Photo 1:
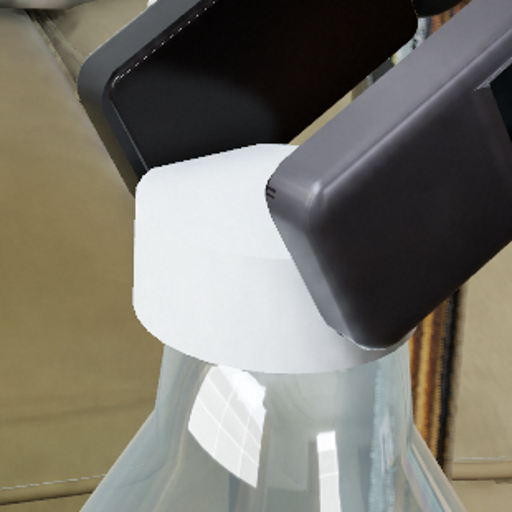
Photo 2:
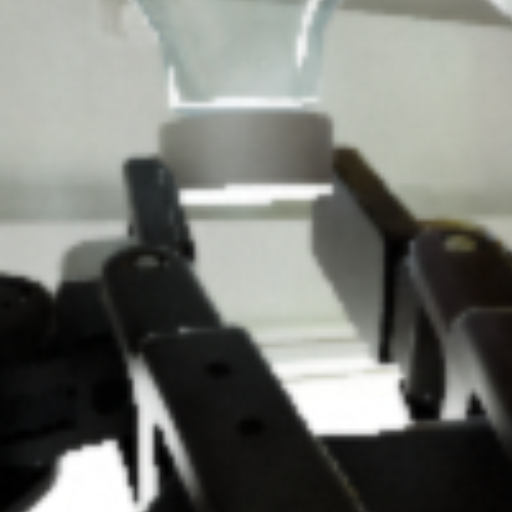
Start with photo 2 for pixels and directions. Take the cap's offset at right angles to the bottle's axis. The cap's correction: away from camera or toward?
Toward the camera.
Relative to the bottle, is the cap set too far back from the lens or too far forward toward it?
Too far back from the lens, 2 mm.
